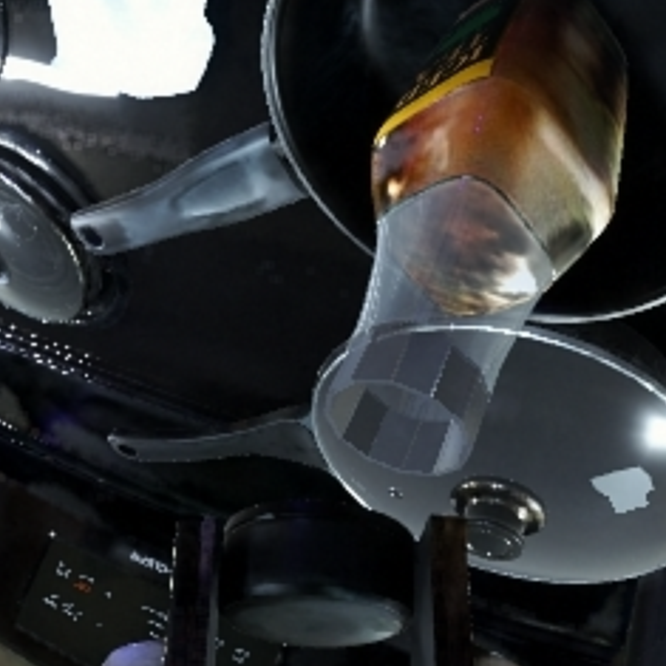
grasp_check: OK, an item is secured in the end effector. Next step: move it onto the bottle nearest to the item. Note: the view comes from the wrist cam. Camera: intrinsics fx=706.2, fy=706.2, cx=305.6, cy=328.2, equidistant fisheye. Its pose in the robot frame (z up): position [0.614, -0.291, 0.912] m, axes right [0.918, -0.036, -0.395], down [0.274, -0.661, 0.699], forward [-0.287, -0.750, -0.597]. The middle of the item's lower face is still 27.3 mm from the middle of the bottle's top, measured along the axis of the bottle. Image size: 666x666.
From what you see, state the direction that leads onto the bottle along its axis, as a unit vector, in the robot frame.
[0.00, 0.00, -1.00]
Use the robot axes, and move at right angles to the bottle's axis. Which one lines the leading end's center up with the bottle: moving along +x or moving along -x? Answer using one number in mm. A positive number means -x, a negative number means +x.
-7
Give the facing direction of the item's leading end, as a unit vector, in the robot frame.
[-0.34, -0.01, -0.94]
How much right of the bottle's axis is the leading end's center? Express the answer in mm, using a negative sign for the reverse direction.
-6
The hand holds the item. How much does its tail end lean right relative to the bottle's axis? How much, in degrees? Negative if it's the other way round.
20
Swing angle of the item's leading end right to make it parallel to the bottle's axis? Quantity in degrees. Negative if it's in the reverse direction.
20
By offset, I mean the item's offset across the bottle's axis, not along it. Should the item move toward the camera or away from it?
toward
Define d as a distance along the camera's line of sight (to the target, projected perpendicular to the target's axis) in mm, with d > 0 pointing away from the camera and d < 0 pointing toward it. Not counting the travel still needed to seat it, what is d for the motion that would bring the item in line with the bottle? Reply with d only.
-7
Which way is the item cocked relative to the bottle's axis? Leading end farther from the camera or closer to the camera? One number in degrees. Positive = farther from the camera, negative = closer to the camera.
4
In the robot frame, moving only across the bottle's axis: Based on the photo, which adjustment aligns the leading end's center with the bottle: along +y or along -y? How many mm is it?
+y, 6 mm
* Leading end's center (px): (320, 536)
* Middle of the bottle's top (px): (396, 430)
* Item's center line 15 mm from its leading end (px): (317, 603)
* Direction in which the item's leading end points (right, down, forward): [0.05, -0.75, 0.66]
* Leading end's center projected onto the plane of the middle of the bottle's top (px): (366, 435)
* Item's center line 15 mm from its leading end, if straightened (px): (291, 598)
